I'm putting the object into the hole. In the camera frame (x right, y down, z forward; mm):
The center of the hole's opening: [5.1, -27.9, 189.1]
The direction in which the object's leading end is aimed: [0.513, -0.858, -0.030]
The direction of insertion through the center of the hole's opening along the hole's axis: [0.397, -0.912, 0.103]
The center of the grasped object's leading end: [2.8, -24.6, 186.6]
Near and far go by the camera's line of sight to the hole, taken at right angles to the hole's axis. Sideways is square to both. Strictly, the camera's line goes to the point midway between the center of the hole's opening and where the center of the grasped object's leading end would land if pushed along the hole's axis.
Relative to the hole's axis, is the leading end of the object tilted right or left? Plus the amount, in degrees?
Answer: 7.0 deg right

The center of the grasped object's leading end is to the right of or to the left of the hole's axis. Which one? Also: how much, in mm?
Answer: 0.9 mm left

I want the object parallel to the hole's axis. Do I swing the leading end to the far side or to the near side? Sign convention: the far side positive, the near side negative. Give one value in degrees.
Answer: +7.9

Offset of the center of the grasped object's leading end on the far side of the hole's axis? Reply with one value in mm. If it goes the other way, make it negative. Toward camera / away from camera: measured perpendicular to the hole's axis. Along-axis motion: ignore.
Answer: -2.0
